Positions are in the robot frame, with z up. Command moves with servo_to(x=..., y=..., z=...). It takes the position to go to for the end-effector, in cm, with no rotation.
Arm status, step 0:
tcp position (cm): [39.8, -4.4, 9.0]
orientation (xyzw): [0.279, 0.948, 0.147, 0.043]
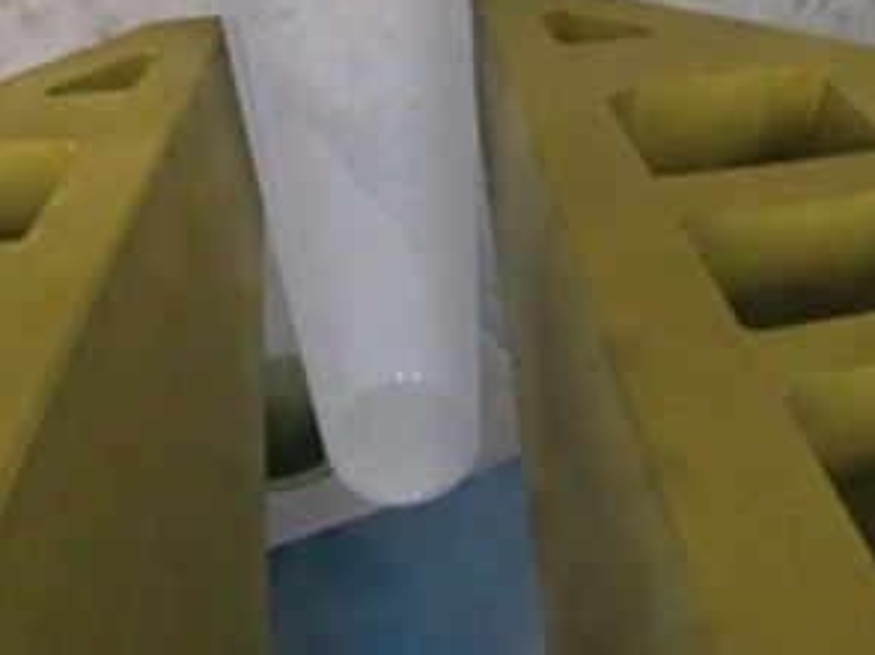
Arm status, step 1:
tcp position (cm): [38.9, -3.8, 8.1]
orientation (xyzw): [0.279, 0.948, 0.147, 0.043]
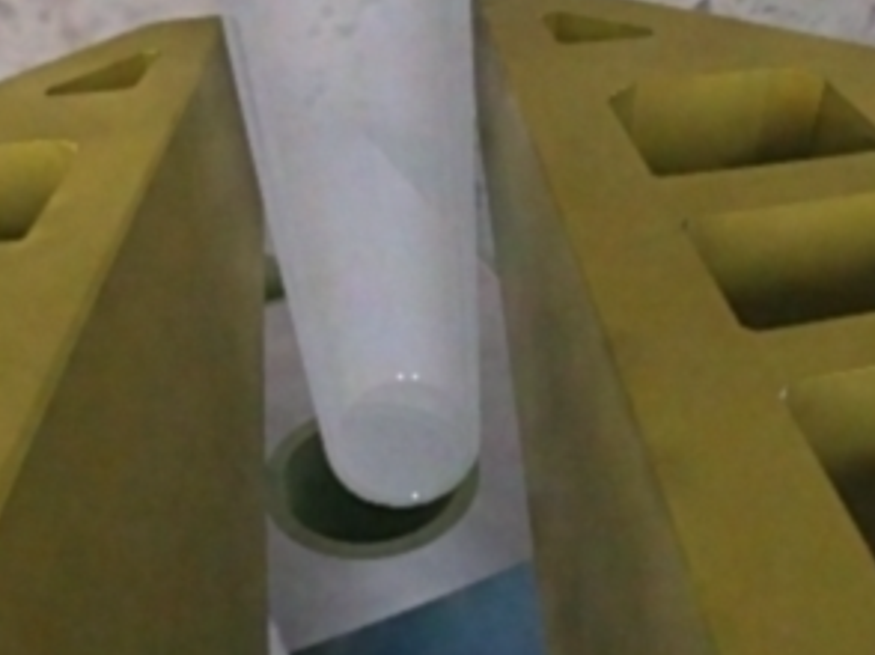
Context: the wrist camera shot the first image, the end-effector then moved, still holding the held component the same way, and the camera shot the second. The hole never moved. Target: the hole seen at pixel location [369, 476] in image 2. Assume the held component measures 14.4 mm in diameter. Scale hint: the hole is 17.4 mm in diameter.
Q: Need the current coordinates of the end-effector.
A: [38.9, -3.8, 8.1]
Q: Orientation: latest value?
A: [0.279, 0.948, 0.147, 0.043]
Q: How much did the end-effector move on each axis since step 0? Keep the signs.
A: [-0.9, 0.6, -0.9]
